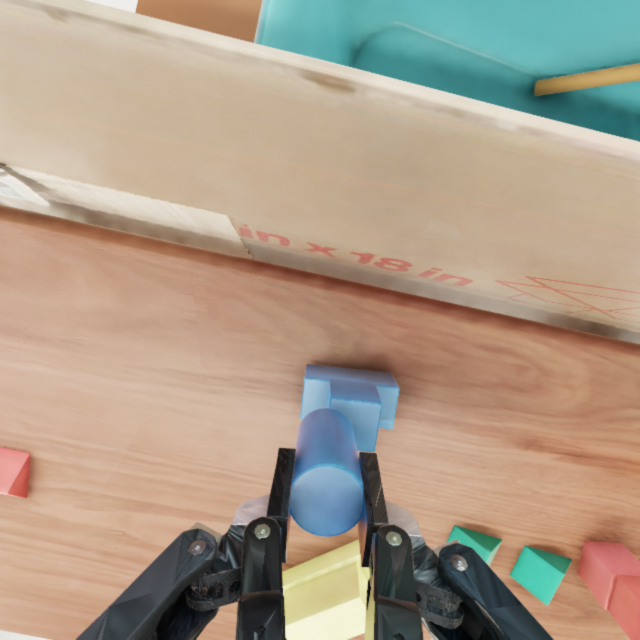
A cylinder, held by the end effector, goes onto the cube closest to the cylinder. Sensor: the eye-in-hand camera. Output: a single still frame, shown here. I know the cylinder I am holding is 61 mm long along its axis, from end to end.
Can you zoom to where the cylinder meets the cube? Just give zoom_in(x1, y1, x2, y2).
zoom_in(210, 370, 400, 560)
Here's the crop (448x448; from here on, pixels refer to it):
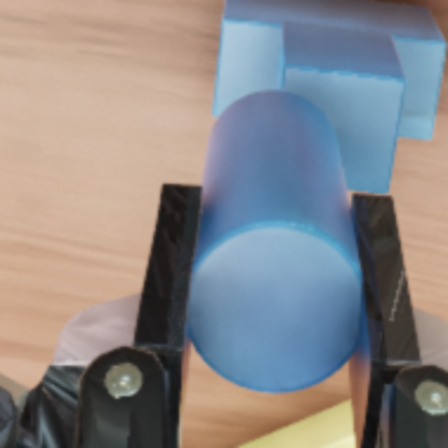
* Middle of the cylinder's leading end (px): (272, 151)
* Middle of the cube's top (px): (337, 131)
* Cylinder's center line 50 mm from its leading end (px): (275, 272)
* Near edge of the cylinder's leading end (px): (267, 88)
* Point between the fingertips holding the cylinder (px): (274, 228)
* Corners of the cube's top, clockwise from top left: (283, 63), (409, 78), (389, 197), (266, 182)
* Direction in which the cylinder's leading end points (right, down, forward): [0.01, -0.11, 0.99]
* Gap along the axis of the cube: 5.4 mm
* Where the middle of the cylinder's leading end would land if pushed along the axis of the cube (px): (272, 139)
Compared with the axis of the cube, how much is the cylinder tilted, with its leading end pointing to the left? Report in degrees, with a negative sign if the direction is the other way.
0.9
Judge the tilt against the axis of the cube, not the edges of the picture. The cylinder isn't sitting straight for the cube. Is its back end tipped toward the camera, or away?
Toward
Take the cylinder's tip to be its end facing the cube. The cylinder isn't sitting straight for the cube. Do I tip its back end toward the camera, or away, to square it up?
Away
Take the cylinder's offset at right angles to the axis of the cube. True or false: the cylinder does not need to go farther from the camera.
True
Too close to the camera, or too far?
Too far.
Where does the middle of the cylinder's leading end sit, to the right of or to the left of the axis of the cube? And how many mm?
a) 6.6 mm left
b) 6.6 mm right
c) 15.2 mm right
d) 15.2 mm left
d
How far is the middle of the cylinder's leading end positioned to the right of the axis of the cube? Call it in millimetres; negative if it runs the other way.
-15.2
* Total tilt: 5.2°
